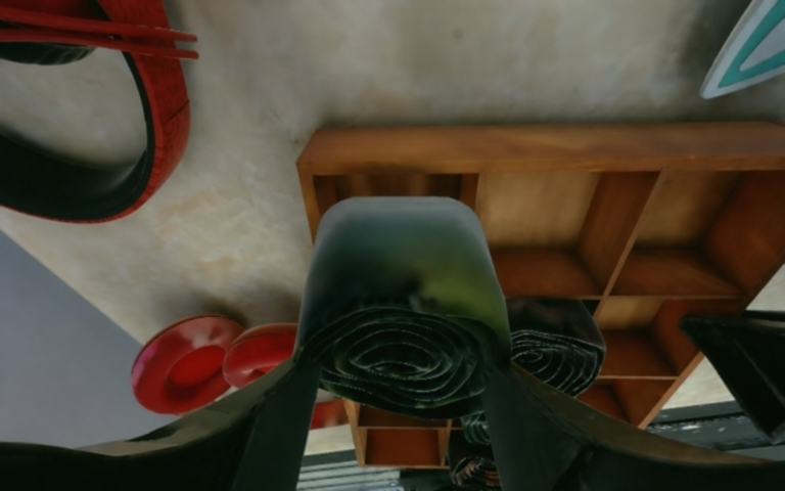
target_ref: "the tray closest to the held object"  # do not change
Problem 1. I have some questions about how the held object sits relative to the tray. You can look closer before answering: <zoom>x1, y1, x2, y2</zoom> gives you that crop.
<zoom>250, 100, 590, 440</zoom>
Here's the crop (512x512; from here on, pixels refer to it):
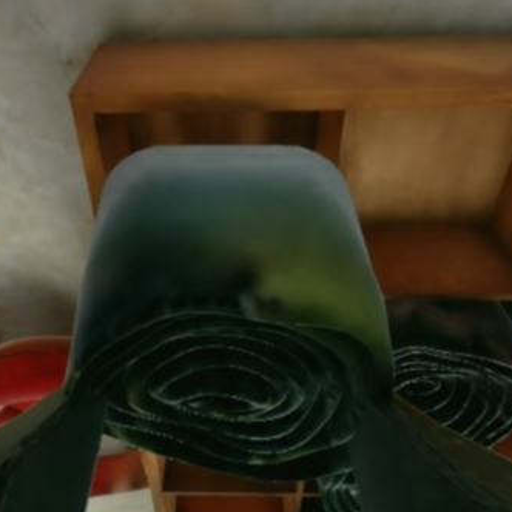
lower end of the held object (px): (224, 240)
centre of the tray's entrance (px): (220, 214)
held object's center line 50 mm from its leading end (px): (222, 371)
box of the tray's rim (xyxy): [92, 109, 346, 294]
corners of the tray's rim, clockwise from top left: (92, 112), (346, 109), (321, 294), (125, 293)
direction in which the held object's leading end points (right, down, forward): [0.03, -0.67, 0.74]
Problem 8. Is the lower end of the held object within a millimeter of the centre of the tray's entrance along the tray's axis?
no
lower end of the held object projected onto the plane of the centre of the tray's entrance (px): (225, 212)
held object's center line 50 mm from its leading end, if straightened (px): (222, 361)
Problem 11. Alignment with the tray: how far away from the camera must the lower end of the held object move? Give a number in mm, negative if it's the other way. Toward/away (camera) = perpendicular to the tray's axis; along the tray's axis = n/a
0.9
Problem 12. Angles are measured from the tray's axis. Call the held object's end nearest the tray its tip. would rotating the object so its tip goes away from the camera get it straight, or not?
yes
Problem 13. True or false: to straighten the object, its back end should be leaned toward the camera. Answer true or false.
true
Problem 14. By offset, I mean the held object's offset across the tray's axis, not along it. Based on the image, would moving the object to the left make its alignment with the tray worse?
No
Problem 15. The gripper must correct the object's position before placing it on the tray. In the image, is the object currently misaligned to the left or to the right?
To the right
